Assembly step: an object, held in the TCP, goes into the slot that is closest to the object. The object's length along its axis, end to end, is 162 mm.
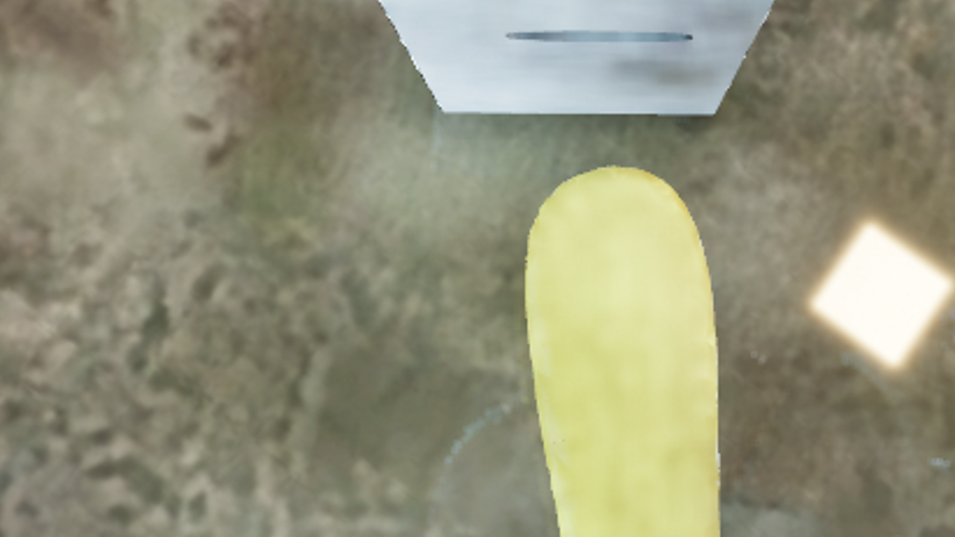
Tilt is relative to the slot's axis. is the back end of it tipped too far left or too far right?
right
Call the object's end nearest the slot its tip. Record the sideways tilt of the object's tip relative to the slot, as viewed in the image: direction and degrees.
Left, 8°
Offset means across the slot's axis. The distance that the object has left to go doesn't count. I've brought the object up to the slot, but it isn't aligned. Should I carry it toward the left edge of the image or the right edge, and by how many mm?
The left edge, 0.7 mm
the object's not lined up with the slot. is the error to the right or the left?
to the right
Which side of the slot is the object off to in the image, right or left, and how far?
Right, 0.7 mm
